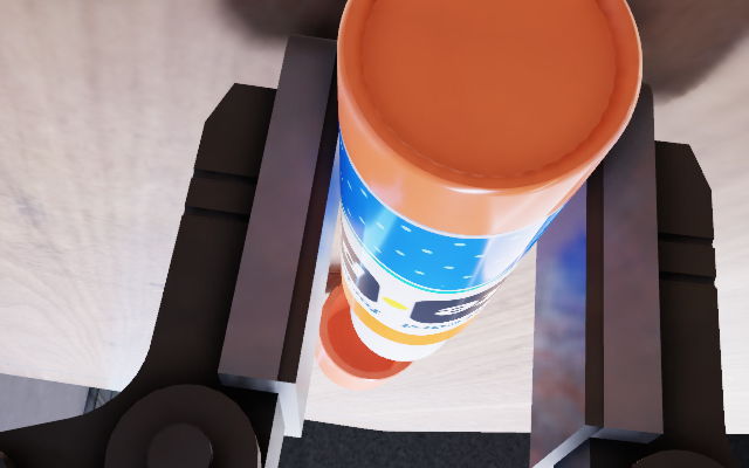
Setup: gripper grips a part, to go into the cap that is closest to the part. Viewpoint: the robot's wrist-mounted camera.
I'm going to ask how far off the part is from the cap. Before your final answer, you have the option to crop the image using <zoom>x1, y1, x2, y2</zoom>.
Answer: <zoom>260, 150, 550, 440</zoom>
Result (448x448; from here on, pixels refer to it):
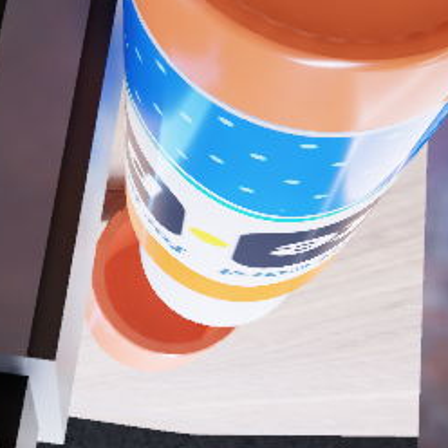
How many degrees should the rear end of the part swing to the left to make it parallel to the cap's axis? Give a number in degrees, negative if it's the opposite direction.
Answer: -4
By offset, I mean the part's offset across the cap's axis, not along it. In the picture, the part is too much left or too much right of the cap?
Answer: Too much right
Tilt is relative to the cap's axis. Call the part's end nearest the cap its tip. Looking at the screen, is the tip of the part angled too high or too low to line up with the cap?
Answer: Too low
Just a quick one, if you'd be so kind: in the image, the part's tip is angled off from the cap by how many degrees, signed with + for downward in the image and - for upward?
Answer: +2°
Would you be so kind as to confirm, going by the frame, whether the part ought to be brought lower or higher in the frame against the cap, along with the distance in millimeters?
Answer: Higher, 1 mm
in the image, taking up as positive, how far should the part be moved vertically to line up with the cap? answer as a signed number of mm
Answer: +1 mm
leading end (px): [221, 244]
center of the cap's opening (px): [174, 272]
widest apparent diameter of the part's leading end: 164 px
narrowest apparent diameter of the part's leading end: 160 px
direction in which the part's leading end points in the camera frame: [-0.03, 0.26, 0.96]
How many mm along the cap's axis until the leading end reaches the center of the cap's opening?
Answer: Hard to tell from nearly end-on: about 31 to 53 mm. A side view would settle it.
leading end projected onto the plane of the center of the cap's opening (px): [189, 281]
